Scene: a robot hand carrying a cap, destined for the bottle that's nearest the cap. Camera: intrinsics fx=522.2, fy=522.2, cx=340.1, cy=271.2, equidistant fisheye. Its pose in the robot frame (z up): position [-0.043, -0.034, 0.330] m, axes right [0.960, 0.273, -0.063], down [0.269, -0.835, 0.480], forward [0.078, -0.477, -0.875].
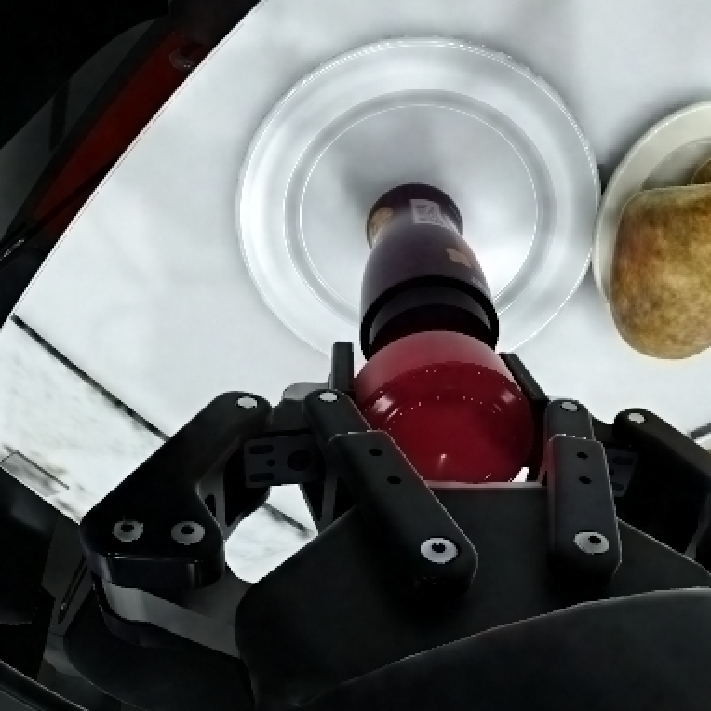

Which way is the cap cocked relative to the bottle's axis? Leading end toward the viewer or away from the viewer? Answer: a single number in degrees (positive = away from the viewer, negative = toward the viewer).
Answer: 12.2

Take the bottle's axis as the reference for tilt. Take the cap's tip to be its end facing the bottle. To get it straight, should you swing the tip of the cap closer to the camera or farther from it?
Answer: closer

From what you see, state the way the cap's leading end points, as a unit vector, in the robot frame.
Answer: [0.02, -0.23, -0.97]

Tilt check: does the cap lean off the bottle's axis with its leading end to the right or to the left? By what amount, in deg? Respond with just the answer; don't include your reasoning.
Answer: left, 5.0 degrees

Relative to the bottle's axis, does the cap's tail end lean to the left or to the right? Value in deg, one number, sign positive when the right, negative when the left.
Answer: 5.0

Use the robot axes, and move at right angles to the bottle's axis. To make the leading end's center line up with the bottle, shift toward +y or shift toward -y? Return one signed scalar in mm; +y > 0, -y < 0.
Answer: 1

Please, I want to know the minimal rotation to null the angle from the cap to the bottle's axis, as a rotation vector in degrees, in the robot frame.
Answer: [13, 1, 0]

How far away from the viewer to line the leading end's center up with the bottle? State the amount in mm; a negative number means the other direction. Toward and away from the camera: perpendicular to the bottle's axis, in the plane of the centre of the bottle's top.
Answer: 0

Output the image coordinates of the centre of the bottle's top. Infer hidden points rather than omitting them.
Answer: (432, 357)

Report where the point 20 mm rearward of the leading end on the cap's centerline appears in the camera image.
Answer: (442, 446)

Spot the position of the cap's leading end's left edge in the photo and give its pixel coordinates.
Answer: (348, 421)

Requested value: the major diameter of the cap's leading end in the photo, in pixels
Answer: 168 px

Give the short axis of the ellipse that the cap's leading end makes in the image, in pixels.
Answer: 141 px

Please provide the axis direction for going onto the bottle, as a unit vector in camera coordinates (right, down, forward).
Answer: [0.06, -0.48, 0.88]

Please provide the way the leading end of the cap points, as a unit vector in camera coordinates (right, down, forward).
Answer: [0.02, -0.27, 0.96]

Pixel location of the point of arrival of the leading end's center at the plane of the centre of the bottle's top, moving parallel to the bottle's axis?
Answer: (426, 358)

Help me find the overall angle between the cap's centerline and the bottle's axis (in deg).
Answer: 13.2 degrees
